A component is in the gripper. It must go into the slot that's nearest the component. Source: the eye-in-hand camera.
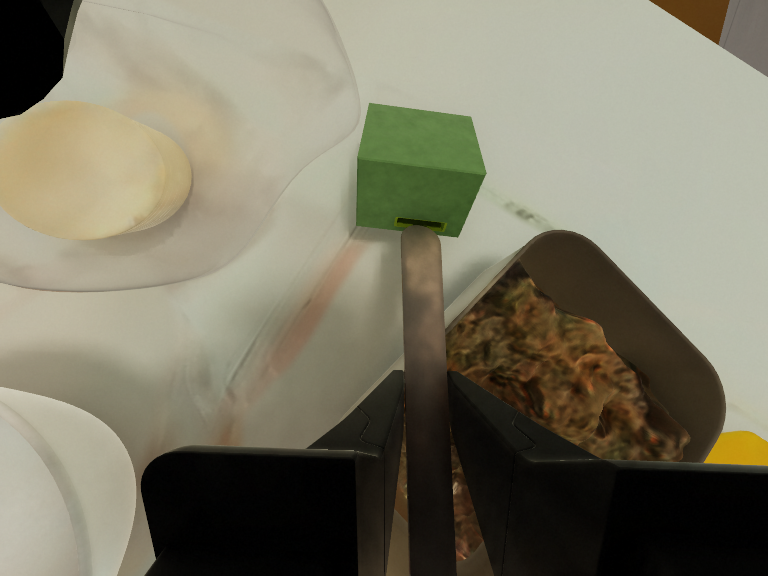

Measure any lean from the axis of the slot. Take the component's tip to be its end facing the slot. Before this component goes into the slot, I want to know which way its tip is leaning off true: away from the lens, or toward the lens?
Toward the lens
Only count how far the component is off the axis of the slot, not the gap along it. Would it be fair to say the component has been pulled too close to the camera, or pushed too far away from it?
pulled
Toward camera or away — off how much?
3.7 mm toward the camera.
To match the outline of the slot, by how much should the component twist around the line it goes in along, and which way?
Anticlockwise, 5°.
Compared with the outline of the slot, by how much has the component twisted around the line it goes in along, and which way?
Clockwise, 5°.
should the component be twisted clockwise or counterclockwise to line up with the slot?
counterclockwise
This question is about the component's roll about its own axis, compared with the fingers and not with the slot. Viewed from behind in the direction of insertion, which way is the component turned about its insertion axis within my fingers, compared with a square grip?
Clockwise
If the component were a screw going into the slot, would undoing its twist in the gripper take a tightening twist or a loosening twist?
It would take a loosening twist of 13 degrees.
